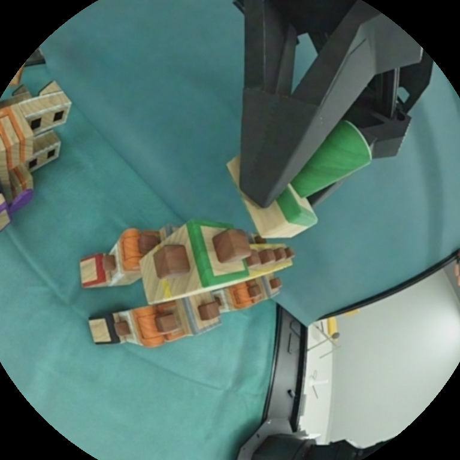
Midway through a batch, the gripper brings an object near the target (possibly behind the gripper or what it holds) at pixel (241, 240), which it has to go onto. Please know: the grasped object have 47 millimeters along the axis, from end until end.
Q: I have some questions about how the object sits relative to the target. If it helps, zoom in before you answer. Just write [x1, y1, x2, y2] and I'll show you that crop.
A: [170, 100, 380, 310]
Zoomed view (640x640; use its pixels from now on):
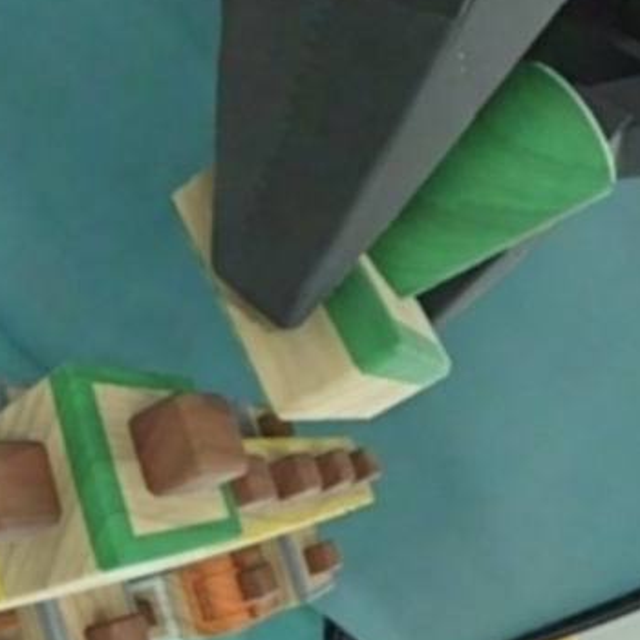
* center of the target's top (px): [219, 428]
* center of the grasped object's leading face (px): [277, 318]
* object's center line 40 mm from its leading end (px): [528, 151]
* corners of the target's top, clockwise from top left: [179, 386], [229, 392], [255, 466], [207, 470]
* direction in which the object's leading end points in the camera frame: [-0.71, 0.47, 0.52]
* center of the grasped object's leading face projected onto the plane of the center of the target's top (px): [189, 370]

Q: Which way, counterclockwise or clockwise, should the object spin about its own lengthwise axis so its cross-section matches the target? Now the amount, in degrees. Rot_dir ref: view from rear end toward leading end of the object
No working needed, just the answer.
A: clockwise, 2.1°

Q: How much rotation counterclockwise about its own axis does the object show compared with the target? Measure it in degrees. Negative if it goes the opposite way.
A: 2.1

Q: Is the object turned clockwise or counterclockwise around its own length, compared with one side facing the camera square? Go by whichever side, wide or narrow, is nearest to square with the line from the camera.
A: clockwise

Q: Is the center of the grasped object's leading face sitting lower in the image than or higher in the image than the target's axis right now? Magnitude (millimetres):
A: higher, 9.7 mm

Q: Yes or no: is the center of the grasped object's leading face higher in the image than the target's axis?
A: yes

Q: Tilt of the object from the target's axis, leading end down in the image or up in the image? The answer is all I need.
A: down

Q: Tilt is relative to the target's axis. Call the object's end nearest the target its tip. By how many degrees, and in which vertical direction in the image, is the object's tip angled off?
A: 3.1° down

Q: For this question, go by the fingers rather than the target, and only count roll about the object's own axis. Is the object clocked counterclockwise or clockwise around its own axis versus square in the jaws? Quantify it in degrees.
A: counterclockwise, 2.0°
